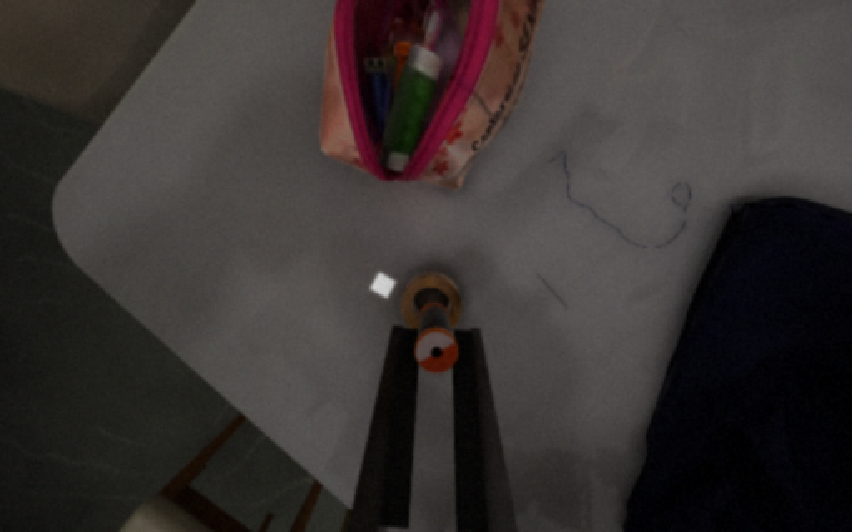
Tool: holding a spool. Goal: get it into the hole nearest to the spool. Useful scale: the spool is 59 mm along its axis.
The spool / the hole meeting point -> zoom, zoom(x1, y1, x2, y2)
zoom(340, 230, 510, 400)
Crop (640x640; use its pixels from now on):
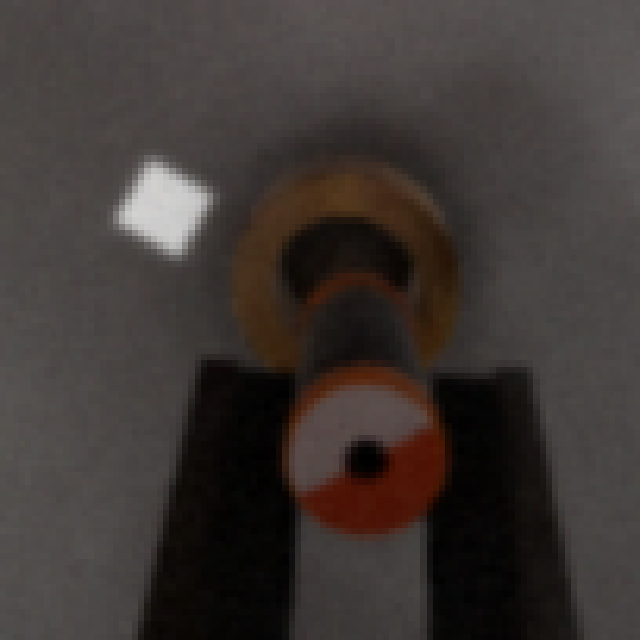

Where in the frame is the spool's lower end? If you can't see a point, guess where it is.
[356, 325]

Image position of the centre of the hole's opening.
[344, 288]

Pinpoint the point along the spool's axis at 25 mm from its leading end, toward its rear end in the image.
[359, 369]

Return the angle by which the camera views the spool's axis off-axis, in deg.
14°

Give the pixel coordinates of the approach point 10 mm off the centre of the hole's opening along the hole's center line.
[343, 306]

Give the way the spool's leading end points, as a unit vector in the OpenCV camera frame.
[0.01, -0.07, 1.00]

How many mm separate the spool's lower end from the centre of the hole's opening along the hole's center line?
Can't tell exactly at this size: about 20 to 41 mm. A closer look would help.

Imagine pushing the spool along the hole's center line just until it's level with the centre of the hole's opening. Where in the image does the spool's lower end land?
[357, 276]

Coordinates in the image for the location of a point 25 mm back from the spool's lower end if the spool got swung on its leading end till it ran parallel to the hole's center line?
[354, 386]

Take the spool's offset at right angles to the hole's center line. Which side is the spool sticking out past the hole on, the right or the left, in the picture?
right

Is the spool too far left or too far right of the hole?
right

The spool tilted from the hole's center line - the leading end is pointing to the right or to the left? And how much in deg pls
left, 1°

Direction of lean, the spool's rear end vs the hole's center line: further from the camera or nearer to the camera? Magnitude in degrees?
nearer, 6°

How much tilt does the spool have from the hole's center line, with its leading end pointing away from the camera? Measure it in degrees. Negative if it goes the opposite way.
6

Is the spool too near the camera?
Yes
